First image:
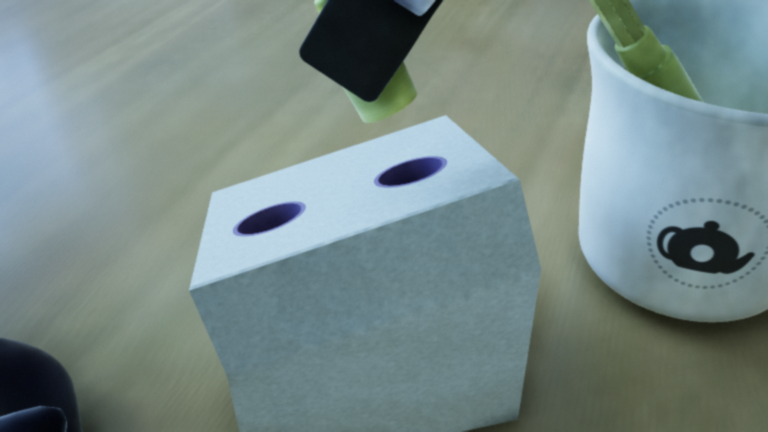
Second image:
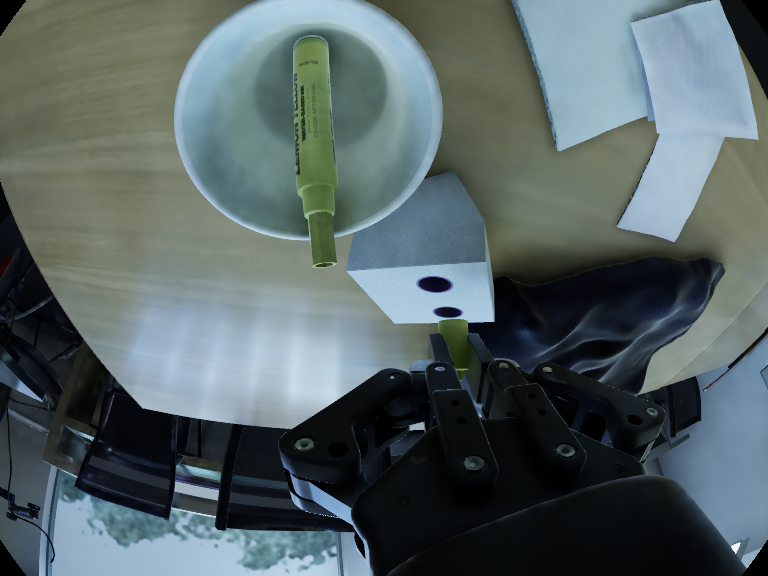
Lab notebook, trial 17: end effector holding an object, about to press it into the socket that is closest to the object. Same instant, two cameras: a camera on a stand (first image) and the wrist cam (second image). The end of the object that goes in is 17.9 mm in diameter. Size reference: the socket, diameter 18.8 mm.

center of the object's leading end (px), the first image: [390, 106]
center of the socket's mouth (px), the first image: [410, 171]
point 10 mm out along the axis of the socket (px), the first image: [400, 138]
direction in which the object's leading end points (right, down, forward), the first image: [0.45, 0.80, 0.40]
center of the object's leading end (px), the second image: [453, 321]
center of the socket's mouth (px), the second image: [434, 284]
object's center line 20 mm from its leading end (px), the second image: [453, 358]
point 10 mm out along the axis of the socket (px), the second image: [433, 300]
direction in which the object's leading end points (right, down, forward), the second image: [0.02, -0.96, 0.28]
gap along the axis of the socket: 22 mm
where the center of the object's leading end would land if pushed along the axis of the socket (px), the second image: [454, 285]
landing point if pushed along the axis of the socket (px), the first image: [413, 184]

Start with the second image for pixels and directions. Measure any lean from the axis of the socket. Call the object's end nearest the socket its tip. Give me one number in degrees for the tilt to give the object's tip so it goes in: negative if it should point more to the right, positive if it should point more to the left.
-4.9°

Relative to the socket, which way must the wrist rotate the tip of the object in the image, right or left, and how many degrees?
Right, 4.9 degrees

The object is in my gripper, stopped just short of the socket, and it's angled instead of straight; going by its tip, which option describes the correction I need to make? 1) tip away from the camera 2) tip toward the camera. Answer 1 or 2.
1

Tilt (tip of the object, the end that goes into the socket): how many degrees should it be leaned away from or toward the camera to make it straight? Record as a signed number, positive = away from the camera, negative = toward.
10.2°
